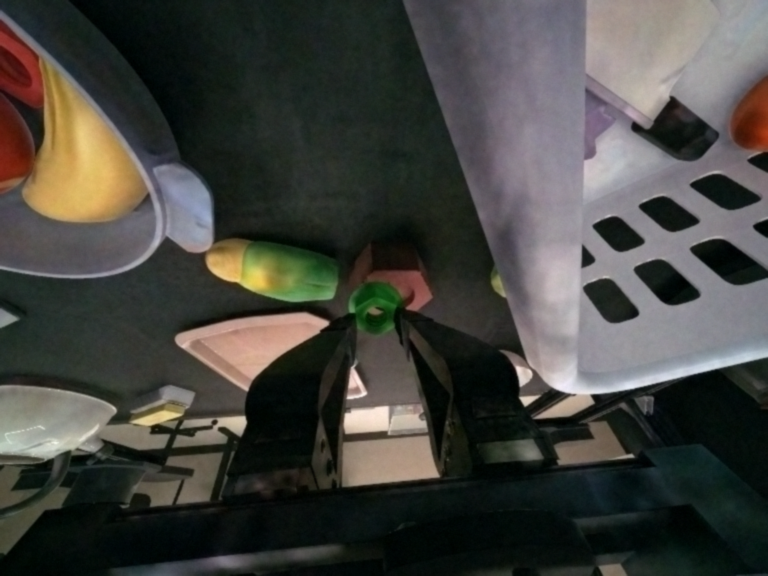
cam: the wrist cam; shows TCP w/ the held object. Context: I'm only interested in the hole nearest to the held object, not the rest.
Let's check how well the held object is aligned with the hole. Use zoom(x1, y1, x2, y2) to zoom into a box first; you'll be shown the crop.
zoom(290, 230, 430, 370)
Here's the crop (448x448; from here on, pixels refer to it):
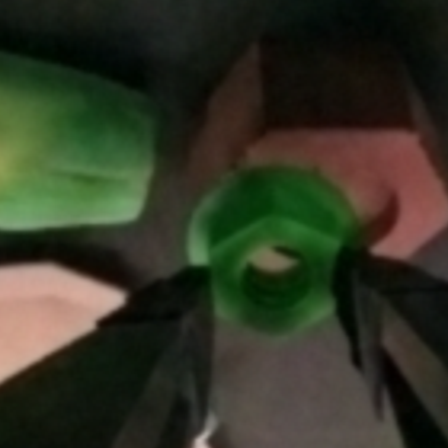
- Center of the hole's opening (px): (326, 217)
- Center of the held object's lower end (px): (274, 241)
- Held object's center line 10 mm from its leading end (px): (276, 269)
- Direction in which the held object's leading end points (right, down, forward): [-0.07, -0.44, 0.90]
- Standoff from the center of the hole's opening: 23.7 mm
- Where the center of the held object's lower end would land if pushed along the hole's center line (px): (267, 154)
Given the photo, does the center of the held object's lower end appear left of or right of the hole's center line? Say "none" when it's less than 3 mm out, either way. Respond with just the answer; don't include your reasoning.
Left
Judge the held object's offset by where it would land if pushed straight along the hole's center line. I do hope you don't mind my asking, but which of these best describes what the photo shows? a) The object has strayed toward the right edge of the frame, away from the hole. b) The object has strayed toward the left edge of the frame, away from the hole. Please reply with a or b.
b
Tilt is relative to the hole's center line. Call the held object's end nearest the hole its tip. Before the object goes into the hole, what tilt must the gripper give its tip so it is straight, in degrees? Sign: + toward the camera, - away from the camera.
+22°
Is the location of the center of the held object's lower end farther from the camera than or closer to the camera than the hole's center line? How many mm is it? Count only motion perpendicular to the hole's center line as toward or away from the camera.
Closer, 22.6 mm
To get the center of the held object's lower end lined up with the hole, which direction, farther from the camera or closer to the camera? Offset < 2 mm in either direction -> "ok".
Farther
